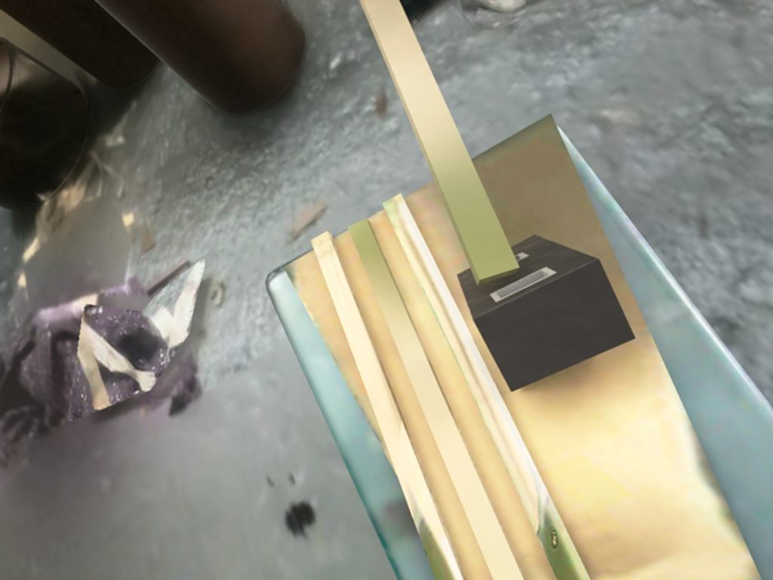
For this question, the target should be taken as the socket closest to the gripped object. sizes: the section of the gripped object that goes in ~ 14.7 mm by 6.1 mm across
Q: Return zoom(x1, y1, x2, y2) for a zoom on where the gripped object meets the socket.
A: zoom(400, 150, 590, 340)
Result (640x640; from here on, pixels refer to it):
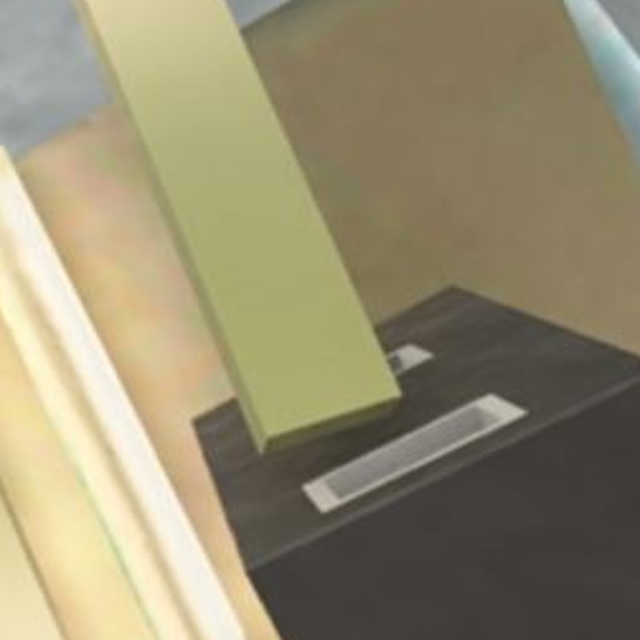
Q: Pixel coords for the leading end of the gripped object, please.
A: (331, 429)
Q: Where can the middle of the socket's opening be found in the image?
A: (408, 451)
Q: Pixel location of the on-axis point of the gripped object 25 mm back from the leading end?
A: (243, 225)
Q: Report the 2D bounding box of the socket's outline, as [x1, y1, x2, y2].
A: [321, 403, 503, 501]
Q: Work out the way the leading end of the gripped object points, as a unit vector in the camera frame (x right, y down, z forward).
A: [0.31, 0.91, -0.27]
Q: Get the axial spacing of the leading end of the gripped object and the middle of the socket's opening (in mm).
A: 4.8
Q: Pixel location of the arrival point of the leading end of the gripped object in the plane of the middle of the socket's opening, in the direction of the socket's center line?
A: (351, 469)
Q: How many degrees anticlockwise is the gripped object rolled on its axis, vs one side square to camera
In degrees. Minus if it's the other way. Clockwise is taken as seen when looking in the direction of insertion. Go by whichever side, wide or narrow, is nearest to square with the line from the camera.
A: +13
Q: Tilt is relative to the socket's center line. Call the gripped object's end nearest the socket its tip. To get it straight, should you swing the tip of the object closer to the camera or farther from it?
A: farther
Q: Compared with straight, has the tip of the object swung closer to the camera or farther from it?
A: closer
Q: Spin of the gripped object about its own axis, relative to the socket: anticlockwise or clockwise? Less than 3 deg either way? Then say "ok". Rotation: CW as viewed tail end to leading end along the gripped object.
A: Anticlockwise
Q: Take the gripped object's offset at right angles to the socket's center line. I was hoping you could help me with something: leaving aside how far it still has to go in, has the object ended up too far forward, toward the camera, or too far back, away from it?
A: back
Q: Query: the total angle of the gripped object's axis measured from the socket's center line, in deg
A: 27
